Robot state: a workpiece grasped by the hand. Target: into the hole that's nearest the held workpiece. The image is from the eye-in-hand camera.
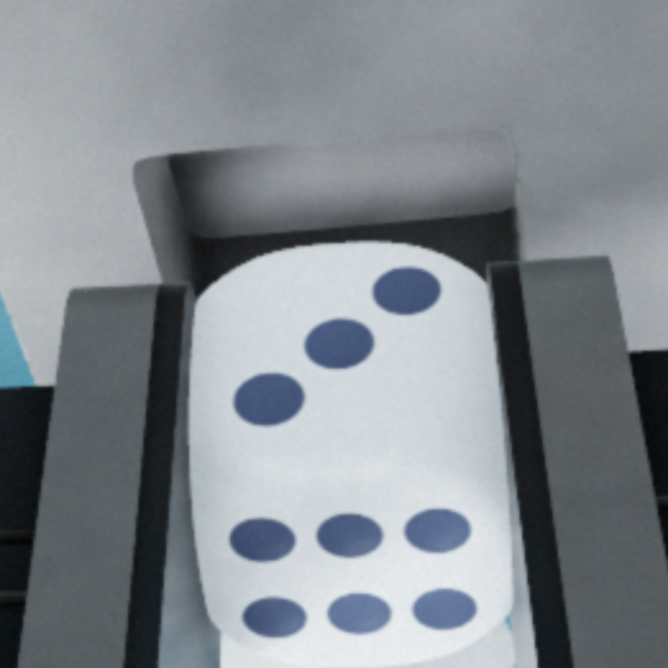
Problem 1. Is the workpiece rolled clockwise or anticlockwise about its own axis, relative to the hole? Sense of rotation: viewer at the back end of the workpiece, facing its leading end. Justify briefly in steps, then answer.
Across its leading end, its midline runs from [201, 351] to [491, 328]
Matched to the hole, that would run from [202, 355] to [490, 324]
So it's rolled about 2° clockwise
Answer: Clockwise
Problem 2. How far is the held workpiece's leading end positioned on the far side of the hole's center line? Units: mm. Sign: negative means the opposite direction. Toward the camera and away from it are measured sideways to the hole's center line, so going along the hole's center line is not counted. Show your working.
Leading end at [345, 340], hole at [339, 253]
Gap along the axis ≈ 8.7 mm
Pushed straight in, it lands at [341, 225]
Its miss has a component of 28.5 px nearer to the camera
Scale that way ≈ 9.41 px/mm
Offset = 28.5 / 9.41 = 3.0 mm
Answer: -3.0
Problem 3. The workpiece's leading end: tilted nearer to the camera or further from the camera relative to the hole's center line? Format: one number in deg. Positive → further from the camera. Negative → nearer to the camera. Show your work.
If it were straight, the workpiece would be seen about 56° from end-on
It's seen about 45° from end-on
Its back end leans 56 - 45 = 11° nearer to the camera, so its leading end points further from the camera
Answer: 11
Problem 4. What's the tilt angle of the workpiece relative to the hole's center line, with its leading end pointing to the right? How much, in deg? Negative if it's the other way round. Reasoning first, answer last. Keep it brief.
Leading end at [345, 340]
10 mm back along its center line: [352, 465]
If it were straight, that would be at [351, 485]
The difference has a component of 2.2 px to the right
At about 17.5 px/mm, that's 2.2 / 17.5 = 0.1 mm
Its back end leans asin(0.1 / 10) = 1° that way, so its leading end points to the left
Answer: -1
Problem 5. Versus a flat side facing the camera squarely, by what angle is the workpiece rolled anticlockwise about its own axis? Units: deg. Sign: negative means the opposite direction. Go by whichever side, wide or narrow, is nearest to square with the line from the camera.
2
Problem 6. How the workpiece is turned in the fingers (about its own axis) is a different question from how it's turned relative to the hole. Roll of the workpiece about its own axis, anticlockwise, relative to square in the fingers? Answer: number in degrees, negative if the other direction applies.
1
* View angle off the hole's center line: 54 deg
